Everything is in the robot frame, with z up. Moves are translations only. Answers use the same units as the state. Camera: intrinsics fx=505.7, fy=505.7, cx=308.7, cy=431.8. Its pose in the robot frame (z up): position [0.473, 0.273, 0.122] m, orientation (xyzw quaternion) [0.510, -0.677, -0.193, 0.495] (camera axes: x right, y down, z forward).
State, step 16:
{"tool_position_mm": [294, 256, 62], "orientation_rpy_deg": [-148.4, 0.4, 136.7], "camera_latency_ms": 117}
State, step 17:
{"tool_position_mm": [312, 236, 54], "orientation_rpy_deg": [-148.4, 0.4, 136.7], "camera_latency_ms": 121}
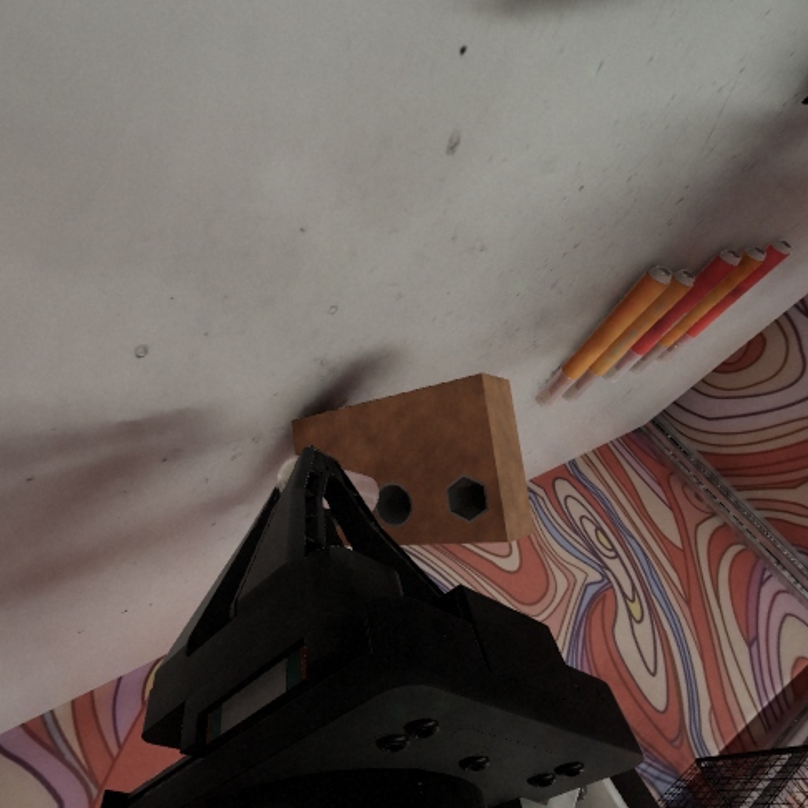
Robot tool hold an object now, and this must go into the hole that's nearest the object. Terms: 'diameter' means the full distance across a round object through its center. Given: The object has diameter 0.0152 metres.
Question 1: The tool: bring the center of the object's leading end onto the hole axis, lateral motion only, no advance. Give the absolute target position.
[305, 242, 55]

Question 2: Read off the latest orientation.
[-148.4, 0.4, 136.7]

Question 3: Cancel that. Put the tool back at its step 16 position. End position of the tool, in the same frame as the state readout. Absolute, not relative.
[294, 256, 62]

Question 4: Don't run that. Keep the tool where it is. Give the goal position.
[312, 236, 54]
